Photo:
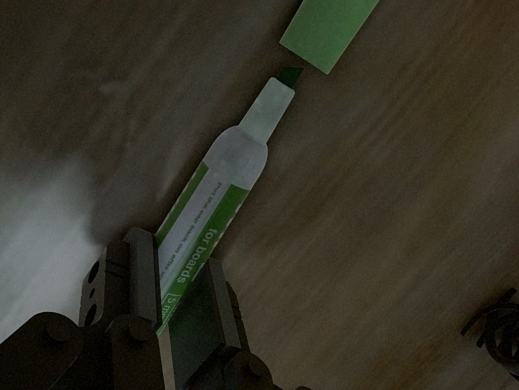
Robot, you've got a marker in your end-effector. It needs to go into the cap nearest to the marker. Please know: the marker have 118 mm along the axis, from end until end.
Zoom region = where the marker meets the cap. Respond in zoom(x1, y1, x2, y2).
zoom(200, 10, 350, 160)
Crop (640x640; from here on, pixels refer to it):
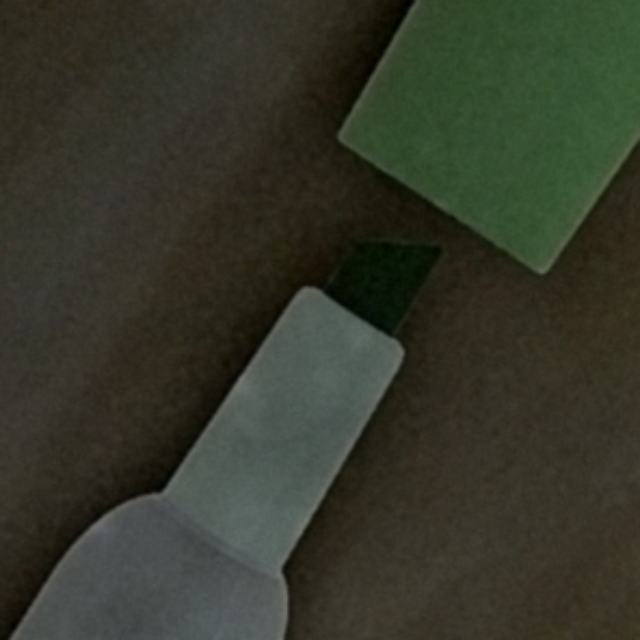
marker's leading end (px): (424, 234)
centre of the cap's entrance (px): (440, 207)
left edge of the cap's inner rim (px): (350, 147)
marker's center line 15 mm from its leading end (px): (298, 435)
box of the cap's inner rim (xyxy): [350, 148, 528, 265]
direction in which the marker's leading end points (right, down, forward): [0.53, -0.82, -0.22]
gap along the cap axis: 2.0 mm
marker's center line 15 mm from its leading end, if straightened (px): (298, 434)
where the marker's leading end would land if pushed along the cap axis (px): (441, 208)
